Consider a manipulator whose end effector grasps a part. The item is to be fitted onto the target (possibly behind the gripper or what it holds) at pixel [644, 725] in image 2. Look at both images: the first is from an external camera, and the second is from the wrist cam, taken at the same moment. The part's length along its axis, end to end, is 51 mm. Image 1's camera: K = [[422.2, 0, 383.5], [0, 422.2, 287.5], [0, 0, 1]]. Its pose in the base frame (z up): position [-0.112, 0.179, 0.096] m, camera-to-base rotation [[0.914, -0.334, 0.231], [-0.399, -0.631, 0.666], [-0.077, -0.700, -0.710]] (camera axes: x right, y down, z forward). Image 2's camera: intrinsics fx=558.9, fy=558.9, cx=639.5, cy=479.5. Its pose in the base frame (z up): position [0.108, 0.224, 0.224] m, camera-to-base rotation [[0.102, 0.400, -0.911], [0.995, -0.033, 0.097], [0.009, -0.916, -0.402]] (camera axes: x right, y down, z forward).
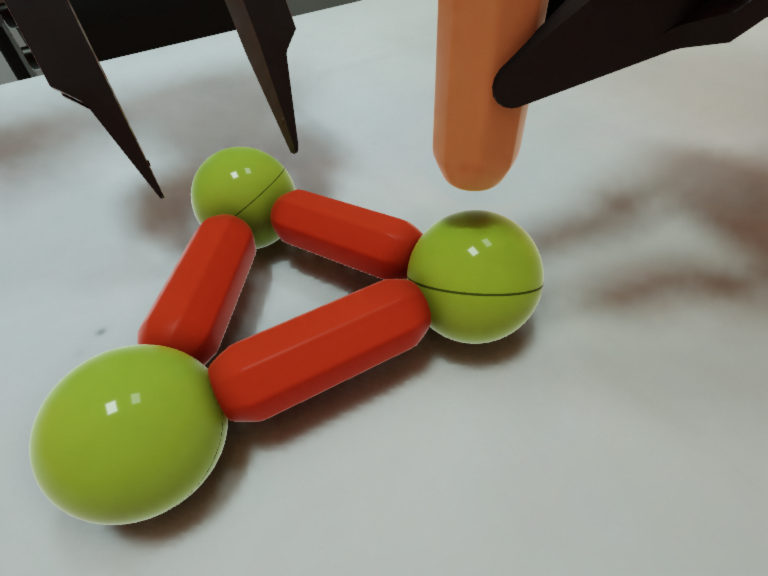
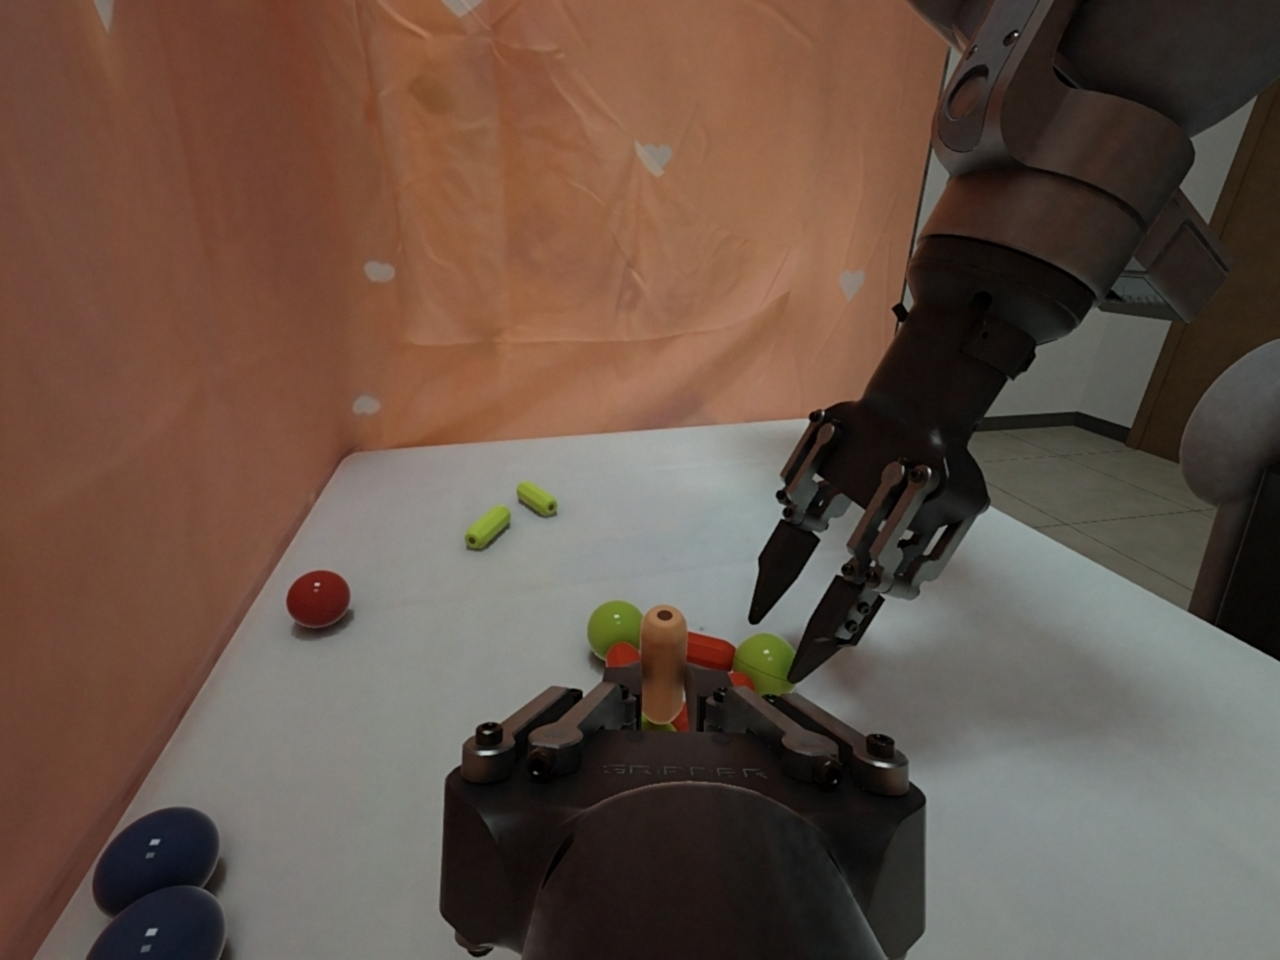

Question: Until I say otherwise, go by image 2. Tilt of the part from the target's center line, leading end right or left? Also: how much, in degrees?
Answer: Left, 0.6°
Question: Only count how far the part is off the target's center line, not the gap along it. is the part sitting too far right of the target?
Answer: yes
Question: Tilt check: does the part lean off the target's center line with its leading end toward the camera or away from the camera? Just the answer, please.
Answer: Away
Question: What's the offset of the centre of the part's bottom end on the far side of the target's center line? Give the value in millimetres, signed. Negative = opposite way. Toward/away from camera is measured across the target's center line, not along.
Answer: -0.6
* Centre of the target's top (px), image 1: (478, 223)
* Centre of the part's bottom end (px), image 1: (472, 177)
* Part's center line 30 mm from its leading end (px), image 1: (489, 27)
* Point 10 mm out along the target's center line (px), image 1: (482, 186)
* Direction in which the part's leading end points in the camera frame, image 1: [0.04, 0.72, 0.70]
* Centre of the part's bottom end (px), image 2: (660, 712)
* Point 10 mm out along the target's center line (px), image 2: (644, 707)
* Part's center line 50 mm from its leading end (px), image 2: (664, 616)
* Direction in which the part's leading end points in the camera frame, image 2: [-0.02, 0.90, 0.44]
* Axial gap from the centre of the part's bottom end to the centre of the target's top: 8.4 mm
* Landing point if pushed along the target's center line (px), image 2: (659, 727)
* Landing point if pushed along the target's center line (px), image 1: (469, 208)
